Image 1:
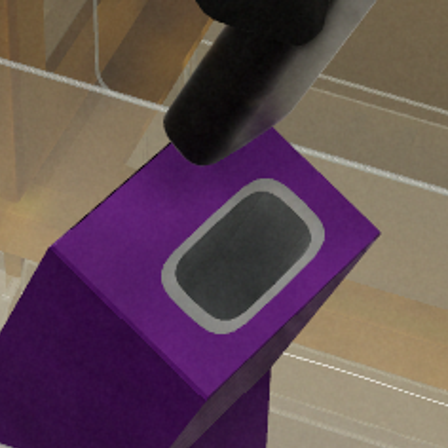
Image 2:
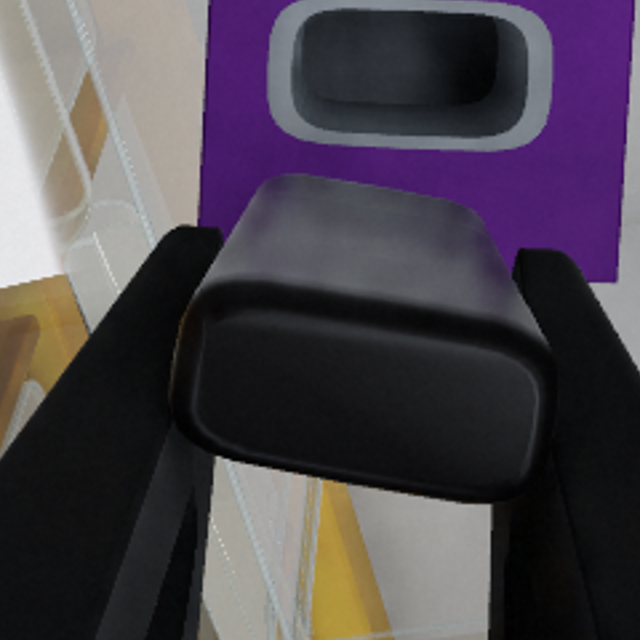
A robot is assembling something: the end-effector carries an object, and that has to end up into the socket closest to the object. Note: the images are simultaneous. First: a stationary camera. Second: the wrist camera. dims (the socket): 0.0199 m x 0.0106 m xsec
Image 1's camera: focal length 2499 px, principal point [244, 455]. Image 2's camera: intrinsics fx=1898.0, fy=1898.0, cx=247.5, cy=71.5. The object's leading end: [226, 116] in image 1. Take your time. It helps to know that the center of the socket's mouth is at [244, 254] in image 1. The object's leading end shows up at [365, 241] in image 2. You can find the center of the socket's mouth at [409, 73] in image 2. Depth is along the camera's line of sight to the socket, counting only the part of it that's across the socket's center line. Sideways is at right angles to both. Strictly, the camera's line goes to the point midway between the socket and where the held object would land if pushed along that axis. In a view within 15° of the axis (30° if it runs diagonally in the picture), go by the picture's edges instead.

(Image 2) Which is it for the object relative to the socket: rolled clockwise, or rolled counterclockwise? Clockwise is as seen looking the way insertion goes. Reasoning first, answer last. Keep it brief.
Across its leading end, its midline runs from [249, 218] to [483, 263]
Matched to the socket, that would run from [247, 233] to [484, 248]
So it's rolled about 7° clockwise
Answer: clockwise

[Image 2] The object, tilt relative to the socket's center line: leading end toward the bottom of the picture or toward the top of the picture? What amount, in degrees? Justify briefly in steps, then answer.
Leading end at [365, 241]
50 mm back along its center line: [364, 363]
If it were straight, that would be at [373, 391]
The difference has a component of 28.2 px toward the top of the picture
At about 19.4 px/mm, that's 28.2 / 19.4 = 1.5 mm
Its back end leans asin(1.5 / 50) = 2° that way, so its leading end points toward the bottom of the picture
Answer: 2 degrees down

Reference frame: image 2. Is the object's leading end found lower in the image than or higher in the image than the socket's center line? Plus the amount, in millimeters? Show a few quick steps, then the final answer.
Leading end at [365, 241], socket at [409, 73]
Gap along the axis ≈ 14.4 mm
Pushed straight in, it lands at [364, 214]
Its miss has a component of 141.9 px toward the bottom of the picture
Scale that way ≈ 11.78 px/mm
Offset = 141.9 / 11.78 = 12.0 mm
Answer: 12.0 mm lower

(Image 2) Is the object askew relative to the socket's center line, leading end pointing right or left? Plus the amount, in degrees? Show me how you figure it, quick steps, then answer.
Leading end at [365, 241]
50 mm back along its center line: [364, 363]
If it were straight, that would be at [373, 391]
The difference has a component of 9.5 px left
At about 19.69 px/mm, that's 9.5 / 19.69 = 0.5 mm
Its back end leans asin(0.5 / 50) = 1° that way, so its leading end points right
Answer: 1 degree right

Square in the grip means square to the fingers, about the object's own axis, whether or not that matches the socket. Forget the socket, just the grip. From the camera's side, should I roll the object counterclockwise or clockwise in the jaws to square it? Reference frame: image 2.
counterclockwise

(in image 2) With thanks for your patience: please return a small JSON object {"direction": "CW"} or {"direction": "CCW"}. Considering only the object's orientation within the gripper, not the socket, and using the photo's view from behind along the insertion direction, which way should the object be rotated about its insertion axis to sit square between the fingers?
{"direction": "CCW"}
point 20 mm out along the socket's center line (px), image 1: [298, 179]
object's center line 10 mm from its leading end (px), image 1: [255, 76]
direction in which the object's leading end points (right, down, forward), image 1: [-0.35, 0.36, 0.87]
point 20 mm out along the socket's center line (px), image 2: [417, 91]
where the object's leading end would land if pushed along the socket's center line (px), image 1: [189, 172]

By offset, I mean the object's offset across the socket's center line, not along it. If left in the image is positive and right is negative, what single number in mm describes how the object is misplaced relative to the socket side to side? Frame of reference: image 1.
+11.4 mm

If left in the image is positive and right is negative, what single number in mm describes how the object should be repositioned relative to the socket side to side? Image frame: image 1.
-11.4 mm
